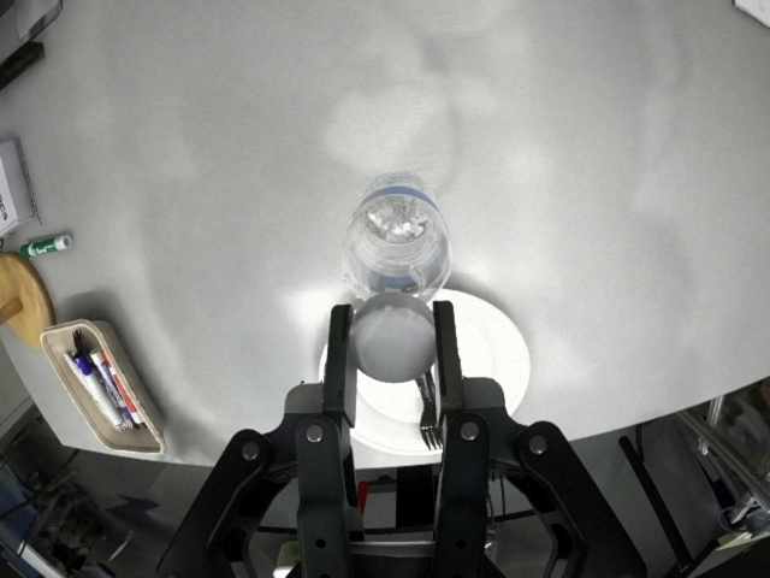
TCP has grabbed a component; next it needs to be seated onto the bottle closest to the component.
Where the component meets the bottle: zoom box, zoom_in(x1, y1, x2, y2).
zoom_in(320, 240, 480, 400)
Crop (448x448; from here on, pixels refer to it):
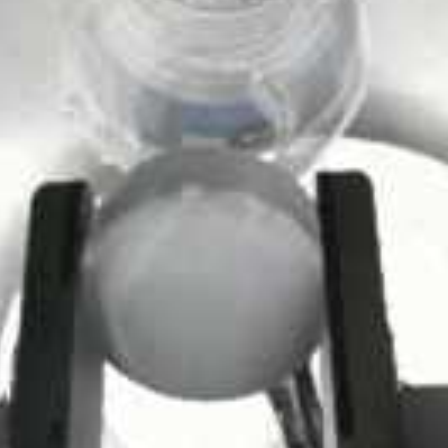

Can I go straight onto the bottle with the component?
No. Shift the component 1.5 mm to the far side. Then slide it straight on.
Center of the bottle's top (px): (211, 152)
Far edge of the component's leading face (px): (204, 348)
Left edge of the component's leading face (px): (87, 245)
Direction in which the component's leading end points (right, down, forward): [0.05, -0.42, 0.91]
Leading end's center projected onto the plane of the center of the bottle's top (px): (211, 143)
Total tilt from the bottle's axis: 1°
